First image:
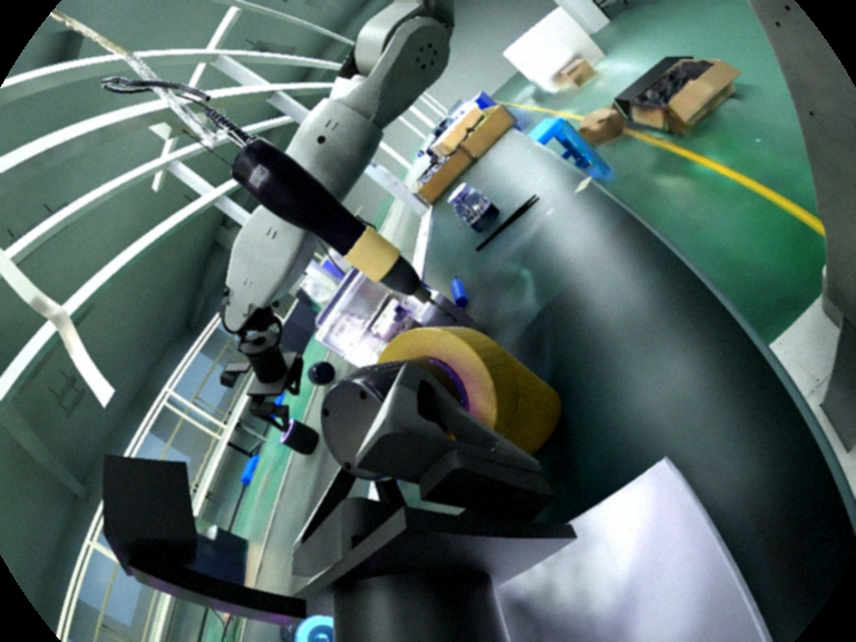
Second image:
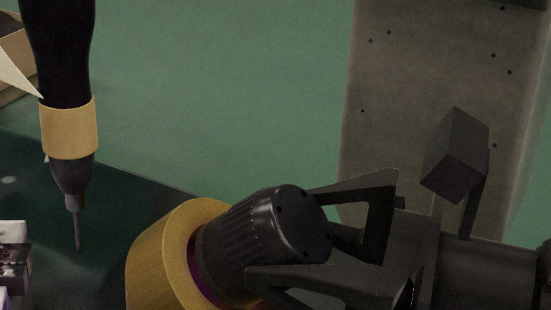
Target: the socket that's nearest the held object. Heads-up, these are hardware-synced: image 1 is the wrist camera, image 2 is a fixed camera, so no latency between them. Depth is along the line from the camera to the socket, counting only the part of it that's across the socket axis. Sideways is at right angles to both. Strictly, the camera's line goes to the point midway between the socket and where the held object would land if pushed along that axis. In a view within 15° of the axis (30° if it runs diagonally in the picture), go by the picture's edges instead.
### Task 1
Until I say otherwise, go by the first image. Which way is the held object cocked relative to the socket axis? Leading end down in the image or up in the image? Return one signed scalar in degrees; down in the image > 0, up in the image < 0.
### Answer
-2.6
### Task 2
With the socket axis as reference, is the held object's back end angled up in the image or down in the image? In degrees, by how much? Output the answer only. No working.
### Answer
2.6° down
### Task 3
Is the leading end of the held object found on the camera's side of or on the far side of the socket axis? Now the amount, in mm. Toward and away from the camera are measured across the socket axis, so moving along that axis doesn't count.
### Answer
1 mm to the camera's side
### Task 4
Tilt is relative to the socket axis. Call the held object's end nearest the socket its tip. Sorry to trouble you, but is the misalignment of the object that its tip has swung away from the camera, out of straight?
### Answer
Yes
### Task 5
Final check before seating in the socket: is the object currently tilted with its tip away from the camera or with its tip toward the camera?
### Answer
It is tilted with its tip 2.1° away from the camera.
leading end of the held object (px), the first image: [425, 402]
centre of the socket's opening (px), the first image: [426, 403]
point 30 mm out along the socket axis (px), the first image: [396, 413]
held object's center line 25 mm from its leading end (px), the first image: [402, 412]
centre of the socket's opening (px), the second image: [226, 266]
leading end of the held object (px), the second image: [228, 264]
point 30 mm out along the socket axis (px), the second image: [257, 247]
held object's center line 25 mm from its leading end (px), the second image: [257, 248]
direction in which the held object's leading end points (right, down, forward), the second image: [-0.71, 0.44, 0.56]
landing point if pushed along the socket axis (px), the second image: [226, 265]
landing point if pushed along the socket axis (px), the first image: [427, 401]
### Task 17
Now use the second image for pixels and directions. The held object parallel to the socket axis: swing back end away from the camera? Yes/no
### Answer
no
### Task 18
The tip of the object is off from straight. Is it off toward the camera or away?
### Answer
toward
